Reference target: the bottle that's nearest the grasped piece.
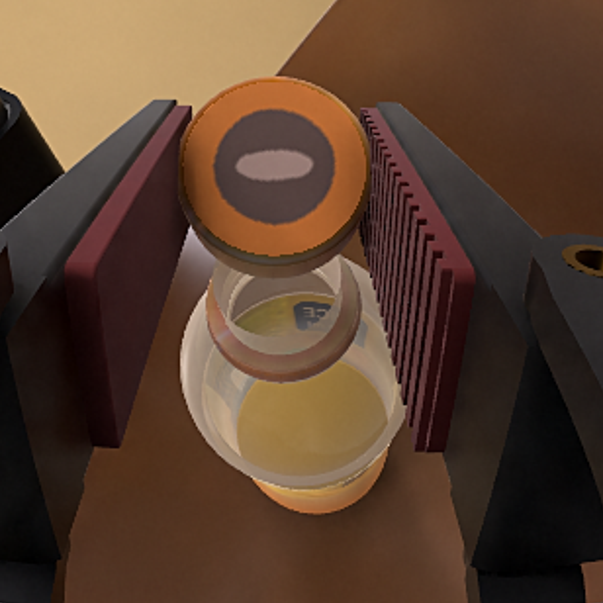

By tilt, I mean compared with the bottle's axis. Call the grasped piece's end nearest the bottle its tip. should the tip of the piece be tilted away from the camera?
no
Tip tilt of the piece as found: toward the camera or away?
As found, the tip is tilted 17° away from the camera.
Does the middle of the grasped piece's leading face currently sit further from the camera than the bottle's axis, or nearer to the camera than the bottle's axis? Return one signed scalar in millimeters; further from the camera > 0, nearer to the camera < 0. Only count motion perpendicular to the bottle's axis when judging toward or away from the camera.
6.9
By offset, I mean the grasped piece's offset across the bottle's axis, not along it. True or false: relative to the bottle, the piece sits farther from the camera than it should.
True
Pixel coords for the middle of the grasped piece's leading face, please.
[274, 188]
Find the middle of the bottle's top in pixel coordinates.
[281, 297]
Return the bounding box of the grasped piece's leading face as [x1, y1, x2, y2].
[184, 104, 365, 278]
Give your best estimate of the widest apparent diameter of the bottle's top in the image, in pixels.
154
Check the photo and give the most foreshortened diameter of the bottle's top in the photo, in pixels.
140
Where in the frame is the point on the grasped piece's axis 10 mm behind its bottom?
[274, 171]
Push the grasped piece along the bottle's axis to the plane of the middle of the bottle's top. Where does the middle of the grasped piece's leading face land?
[288, 266]
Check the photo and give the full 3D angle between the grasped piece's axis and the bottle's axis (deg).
17
